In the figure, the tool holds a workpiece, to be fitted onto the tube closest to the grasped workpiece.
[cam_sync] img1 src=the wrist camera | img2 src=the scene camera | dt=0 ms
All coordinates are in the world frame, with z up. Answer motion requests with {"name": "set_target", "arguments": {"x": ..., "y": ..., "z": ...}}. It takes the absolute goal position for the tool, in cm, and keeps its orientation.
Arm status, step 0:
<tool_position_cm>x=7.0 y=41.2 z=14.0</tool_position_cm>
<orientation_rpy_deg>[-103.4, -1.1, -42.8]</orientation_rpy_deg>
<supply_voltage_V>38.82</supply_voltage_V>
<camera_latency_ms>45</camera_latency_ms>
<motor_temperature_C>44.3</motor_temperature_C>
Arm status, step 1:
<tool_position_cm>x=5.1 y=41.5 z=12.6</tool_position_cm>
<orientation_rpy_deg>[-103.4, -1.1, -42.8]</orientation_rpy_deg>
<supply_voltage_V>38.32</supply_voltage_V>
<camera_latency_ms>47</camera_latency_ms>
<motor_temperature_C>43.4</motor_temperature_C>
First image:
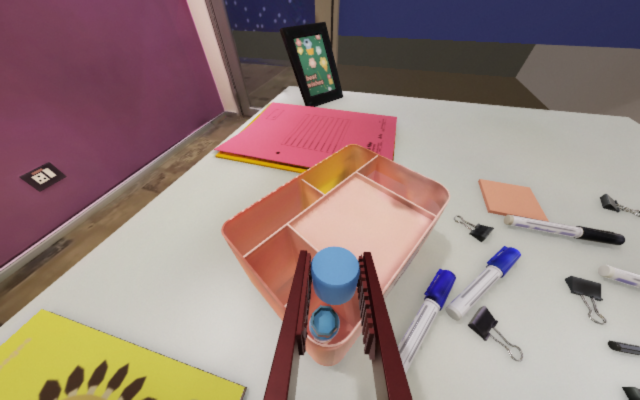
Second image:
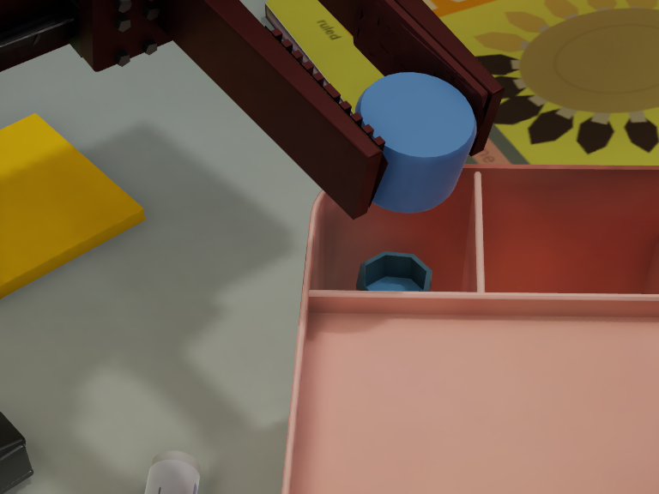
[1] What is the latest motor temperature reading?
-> 43.4 C
